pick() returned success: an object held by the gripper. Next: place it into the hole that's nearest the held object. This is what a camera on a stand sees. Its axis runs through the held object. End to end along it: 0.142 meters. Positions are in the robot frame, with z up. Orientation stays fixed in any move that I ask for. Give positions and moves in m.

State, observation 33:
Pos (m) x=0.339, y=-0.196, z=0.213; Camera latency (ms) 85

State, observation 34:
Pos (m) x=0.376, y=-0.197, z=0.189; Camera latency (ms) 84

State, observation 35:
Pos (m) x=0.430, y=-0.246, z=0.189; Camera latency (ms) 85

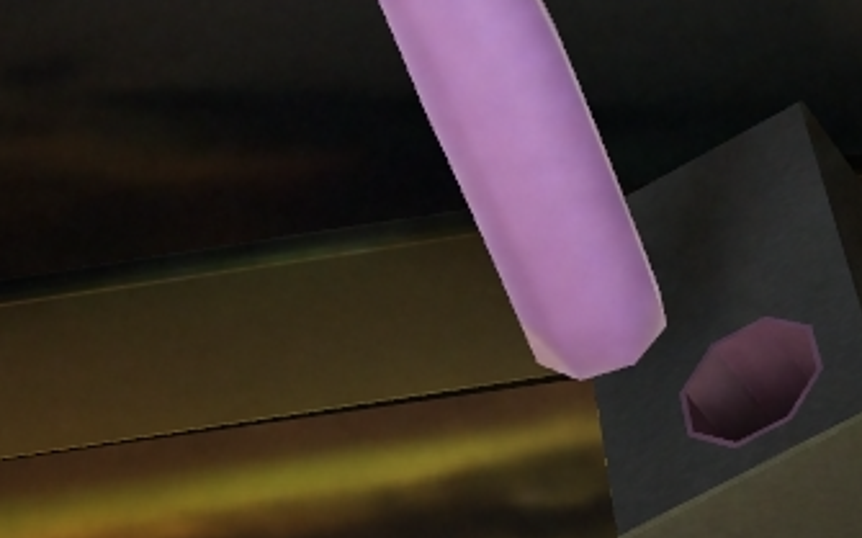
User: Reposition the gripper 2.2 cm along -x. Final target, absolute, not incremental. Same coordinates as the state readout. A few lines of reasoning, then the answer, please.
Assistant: Now at x=0.430, y=-0.246, z=0.189
Move by x=-0.022, y=0.000, z=0.000
x: 0.430 - 0.022 = 0.408
y: -0.246 + 0.000 = -0.246
z: 0.189 + 0.000 = 0.189
Answer: x=0.408, y=-0.246, z=0.189

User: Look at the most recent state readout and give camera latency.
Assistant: 85 ms

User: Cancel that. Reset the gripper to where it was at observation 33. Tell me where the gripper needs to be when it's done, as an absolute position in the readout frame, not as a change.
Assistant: x=0.339, y=-0.196, z=0.213
